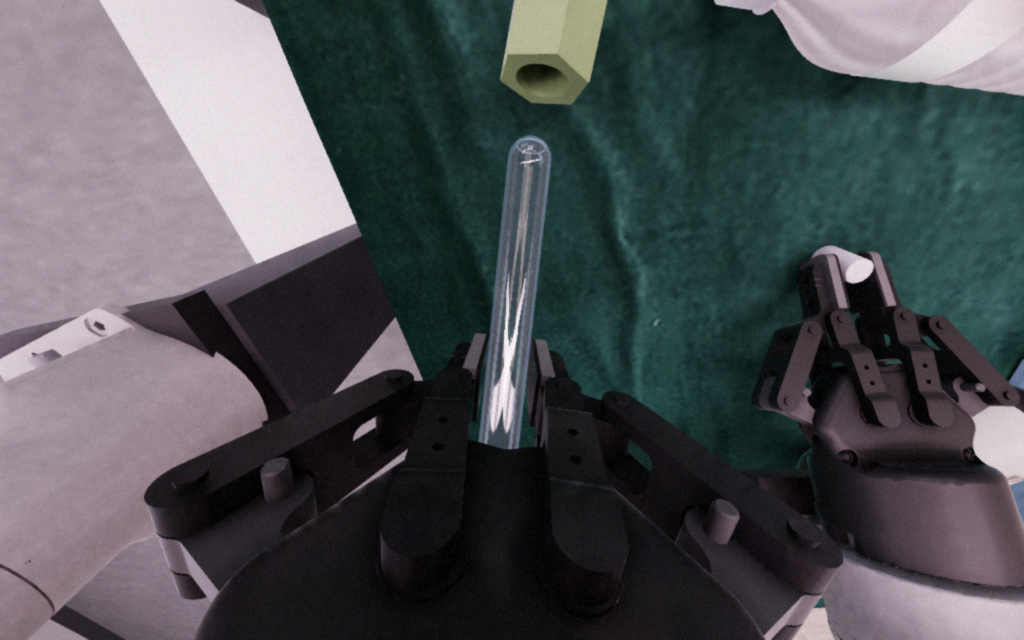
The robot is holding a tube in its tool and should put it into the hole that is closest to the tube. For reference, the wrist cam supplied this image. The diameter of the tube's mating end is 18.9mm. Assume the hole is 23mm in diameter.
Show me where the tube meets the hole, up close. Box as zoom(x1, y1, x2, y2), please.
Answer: zoom(380, 0, 670, 290)
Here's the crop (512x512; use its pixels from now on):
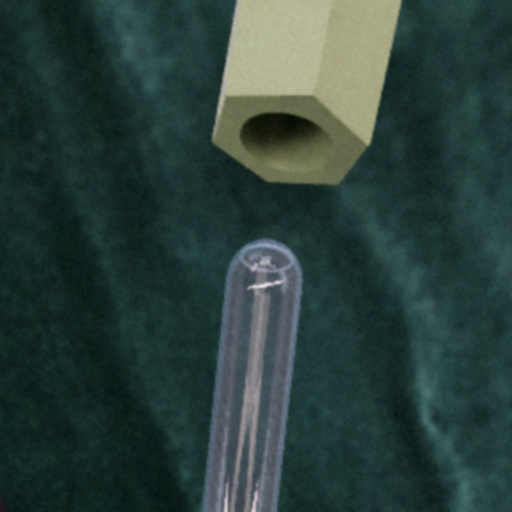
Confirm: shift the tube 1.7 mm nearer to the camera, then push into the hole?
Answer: Not yet. Tilt the tube's back end 5.1 deg to the left and 5.6 deg further from the camera, pivoting on its leading end. Then make that move, and push it straight in.
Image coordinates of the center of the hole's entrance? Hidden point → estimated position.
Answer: (287, 144)
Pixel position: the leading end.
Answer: (268, 244)
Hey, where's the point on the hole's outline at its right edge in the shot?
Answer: (334, 155)
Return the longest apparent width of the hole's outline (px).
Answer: 97
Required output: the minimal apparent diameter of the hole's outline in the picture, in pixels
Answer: 56
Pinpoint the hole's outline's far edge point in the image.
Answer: (282, 170)
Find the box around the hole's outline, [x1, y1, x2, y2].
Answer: [240, 112, 335, 172]
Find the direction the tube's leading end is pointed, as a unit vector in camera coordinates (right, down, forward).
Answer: [0.11, -0.99, -0.06]
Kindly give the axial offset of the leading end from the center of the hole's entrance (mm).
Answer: 21.8
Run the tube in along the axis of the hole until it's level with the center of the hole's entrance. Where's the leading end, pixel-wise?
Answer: (287, 148)
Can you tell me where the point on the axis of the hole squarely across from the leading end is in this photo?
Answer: (268, 241)
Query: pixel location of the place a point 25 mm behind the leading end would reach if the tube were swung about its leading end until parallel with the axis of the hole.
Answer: (247, 347)
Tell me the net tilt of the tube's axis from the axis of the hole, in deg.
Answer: 7.6
